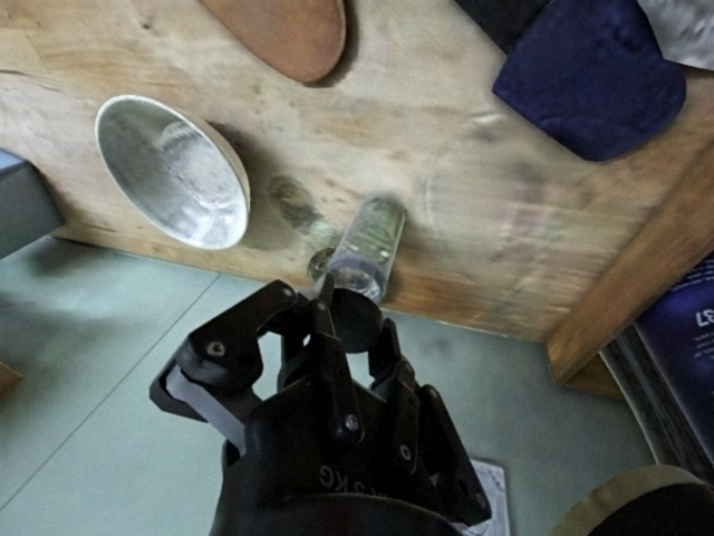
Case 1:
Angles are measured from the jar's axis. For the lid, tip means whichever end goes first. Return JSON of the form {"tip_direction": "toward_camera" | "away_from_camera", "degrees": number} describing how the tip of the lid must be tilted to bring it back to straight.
{"tip_direction": "toward_camera", "degrees": 4}
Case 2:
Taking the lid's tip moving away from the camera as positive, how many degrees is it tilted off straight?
4°
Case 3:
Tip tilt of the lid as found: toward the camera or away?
As found, the tip is tilted 4° away from the camera.
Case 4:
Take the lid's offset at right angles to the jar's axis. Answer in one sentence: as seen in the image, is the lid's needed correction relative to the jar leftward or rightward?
Its needed correction is leftward.
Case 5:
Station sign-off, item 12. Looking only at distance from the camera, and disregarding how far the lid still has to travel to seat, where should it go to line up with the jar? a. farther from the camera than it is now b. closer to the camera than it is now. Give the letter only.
b
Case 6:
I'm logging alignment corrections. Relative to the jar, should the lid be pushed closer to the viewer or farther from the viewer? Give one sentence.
It should be pushed closer to the viewer.
